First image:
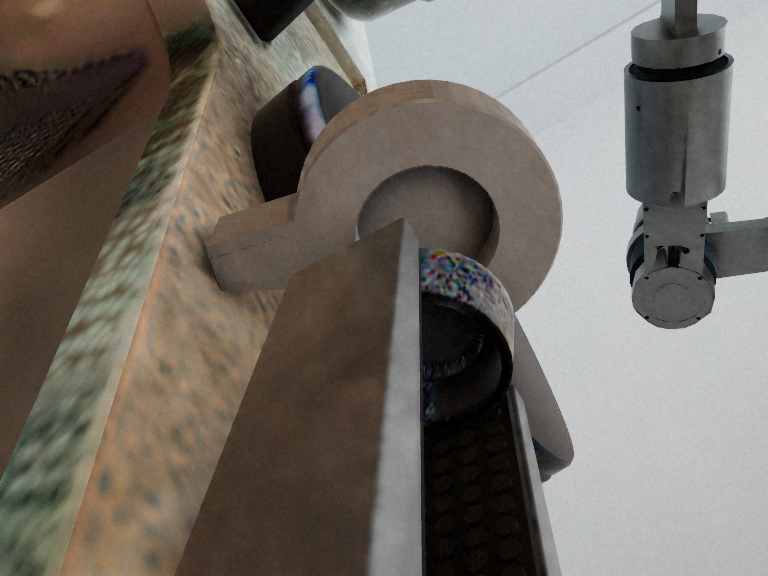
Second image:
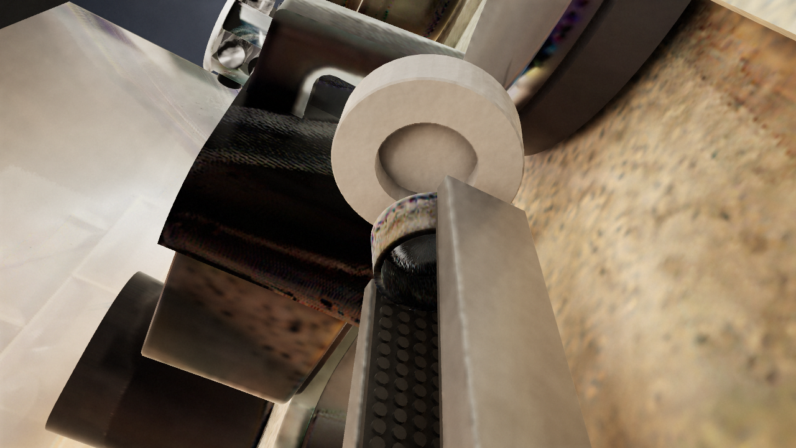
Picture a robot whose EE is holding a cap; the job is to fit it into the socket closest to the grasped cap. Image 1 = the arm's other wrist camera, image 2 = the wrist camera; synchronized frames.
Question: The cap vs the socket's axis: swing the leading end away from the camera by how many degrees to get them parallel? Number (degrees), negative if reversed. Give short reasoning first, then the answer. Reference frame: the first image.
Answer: Leading end at (430, 315)
10 mm back along its center line: (424, 352)
If it were straight, that would be at (435, 347)
The difference has a component of 3.9 px away from the camera
At about 5.01 px/mm, that's 3.9 / 5.01 = 0.8 mm
Its tail end leans asin(0.8 / 10) = 5° that way, so its leading end points towards the camera
Answer: 5
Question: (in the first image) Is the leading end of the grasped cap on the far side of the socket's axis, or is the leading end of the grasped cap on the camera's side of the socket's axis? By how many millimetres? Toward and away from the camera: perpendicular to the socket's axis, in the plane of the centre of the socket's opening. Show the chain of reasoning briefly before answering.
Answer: The first image: leading end at (430, 315), socket at (427, 235)
The second image: leading end at (427, 232), socket at (426, 168)
Let g be the gap along the axis, d the offset away from the first image's camera, and s the offset to the right in the first image
s ≈ -1.8 mm
In the first image it looks 13.9 mm out along the axis: 0.44 g + 0.9 d + 0.01 s = 13.9
In the second image it looks 16.2 mm out along the axis: 0.55 g - 0.58 d - 0.6 s = 16.2
Solving: g = 28.9 mm, d = 1.3 mm
Answer: Far side, 1.3 mm
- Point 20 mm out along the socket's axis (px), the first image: (435, 281)
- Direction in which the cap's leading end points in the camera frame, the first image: [0.15, -0.58, 0.80]
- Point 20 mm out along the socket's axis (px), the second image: (421, 209)
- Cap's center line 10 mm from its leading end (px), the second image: (432, 261)
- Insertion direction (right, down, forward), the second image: [0.10, -0.62, 0.78]
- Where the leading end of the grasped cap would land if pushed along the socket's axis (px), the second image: (433, 170)
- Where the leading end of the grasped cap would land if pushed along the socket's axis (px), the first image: (420, 242)
